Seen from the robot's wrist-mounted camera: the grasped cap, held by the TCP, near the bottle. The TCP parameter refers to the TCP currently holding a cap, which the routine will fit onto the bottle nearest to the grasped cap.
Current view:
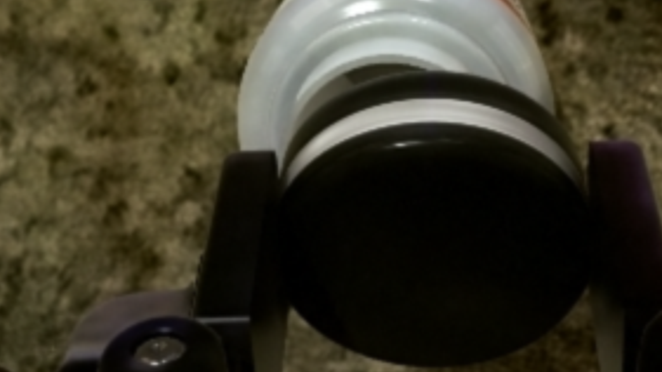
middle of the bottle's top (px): (389, 165)
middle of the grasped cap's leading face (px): (431, 186)
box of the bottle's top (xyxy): [278, 56, 501, 272]
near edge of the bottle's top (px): (396, 53)
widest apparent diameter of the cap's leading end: 303 px
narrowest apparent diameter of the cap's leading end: 222 px
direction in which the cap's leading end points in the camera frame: [0.04, -0.56, 0.83]
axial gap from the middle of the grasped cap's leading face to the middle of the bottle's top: 10.3 mm
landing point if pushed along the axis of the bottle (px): (431, 164)
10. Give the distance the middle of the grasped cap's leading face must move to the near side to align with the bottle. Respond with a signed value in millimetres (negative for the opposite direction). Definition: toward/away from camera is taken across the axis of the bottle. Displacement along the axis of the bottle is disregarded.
-0.6
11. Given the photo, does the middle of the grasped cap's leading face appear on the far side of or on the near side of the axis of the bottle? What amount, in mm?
near side, 0.6 mm
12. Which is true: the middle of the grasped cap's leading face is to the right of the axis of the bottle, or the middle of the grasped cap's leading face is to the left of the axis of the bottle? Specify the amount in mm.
right, 5.9 mm
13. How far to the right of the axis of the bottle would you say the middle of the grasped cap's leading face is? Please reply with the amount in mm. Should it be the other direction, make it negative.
5.9
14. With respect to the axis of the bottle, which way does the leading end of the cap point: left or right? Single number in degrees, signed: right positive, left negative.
-2
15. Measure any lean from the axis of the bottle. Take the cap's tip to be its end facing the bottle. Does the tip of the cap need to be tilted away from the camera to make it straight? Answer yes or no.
yes
